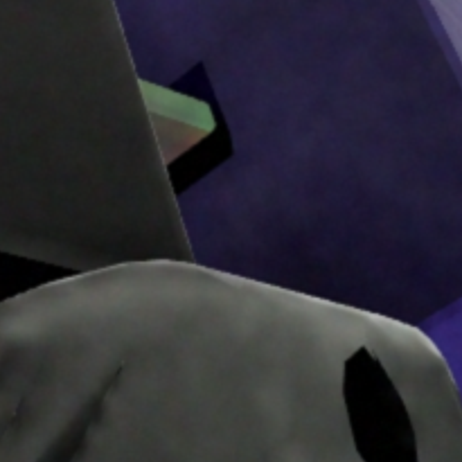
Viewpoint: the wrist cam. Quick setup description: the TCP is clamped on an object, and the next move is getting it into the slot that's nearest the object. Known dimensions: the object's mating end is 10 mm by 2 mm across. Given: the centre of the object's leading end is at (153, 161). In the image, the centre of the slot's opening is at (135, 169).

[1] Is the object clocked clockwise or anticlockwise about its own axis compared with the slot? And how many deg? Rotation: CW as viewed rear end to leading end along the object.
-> Clockwise, 1°
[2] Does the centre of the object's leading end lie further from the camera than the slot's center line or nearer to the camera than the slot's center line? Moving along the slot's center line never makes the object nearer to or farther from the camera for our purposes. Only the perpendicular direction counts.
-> Nearer
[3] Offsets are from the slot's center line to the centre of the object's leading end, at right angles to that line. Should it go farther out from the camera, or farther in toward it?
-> Farther out from the camera, 6 mm.
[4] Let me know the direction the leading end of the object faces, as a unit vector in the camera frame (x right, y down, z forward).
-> [0.74, 0.22, 0.63]
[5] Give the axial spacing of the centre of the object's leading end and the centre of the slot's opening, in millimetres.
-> 5 mm
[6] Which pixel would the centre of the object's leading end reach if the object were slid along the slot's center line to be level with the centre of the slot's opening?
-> (206, 178)
